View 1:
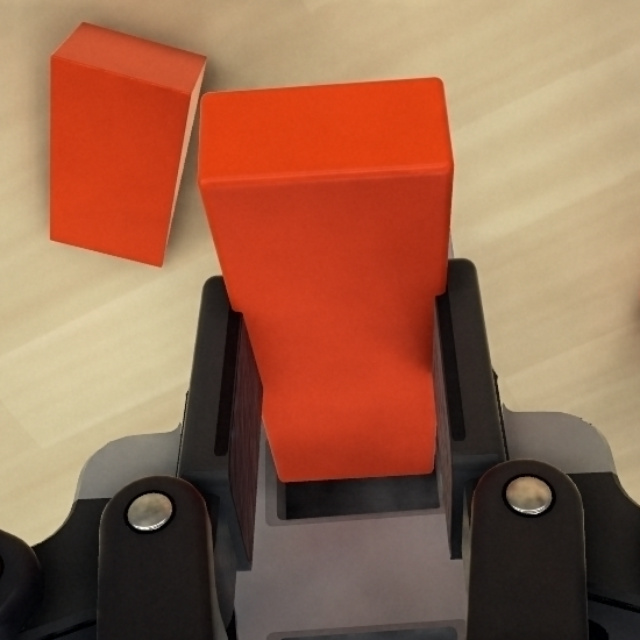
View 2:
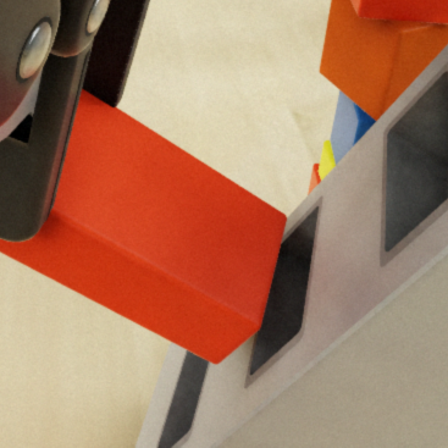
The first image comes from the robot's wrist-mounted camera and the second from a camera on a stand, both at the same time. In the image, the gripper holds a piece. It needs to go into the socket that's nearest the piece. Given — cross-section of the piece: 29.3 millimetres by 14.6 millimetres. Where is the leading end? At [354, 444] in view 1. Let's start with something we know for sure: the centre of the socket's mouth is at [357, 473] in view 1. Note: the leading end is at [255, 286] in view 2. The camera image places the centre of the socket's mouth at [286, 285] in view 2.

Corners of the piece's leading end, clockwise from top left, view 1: [278, 414], [427, 405], [434, 475], [279, 484]
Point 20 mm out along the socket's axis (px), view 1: [349, 424]
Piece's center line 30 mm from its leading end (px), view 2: [115, 205]
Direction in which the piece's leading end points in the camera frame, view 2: [0.78, 0.54, 0.32]
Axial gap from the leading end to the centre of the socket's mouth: 4.3 mm
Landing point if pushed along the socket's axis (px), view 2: [274, 296]
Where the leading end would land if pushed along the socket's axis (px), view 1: [356, 454]
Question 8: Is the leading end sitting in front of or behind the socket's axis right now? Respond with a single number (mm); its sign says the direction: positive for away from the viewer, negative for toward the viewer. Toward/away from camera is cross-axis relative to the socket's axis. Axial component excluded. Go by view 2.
3.0
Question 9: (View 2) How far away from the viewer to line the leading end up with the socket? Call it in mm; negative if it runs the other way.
-3.0
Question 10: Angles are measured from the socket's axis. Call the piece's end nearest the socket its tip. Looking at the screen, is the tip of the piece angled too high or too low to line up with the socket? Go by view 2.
Too low
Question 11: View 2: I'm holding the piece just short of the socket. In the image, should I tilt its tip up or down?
Up
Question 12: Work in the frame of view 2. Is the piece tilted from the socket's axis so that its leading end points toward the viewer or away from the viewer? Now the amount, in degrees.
Away, 1 degree
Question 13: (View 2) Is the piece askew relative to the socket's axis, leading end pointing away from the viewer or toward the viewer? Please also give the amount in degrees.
Away, 1 degree
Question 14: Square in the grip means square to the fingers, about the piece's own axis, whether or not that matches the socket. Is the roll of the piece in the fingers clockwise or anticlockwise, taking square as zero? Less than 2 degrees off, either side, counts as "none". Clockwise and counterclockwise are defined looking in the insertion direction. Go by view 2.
none
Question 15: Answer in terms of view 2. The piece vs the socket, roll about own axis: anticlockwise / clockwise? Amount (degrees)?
0 degrees
